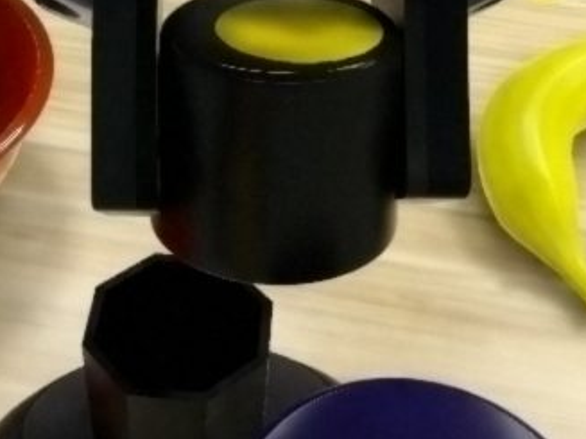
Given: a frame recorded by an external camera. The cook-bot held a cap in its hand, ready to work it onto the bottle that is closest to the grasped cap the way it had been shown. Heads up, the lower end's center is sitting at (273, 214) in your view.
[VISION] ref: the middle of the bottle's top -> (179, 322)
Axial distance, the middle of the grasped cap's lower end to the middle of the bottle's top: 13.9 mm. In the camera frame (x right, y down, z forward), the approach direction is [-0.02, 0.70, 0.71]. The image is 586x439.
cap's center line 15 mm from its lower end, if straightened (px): (279, 126)
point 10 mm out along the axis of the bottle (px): (178, 273)
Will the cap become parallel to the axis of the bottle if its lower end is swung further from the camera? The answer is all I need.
yes
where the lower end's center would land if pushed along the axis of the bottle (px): (268, 284)
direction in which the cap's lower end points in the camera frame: [-0.01, 0.85, 0.53]
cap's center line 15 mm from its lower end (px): (277, 110)
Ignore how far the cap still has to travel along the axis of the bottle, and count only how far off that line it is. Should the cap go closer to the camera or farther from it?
Closer
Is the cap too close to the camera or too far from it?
Too far
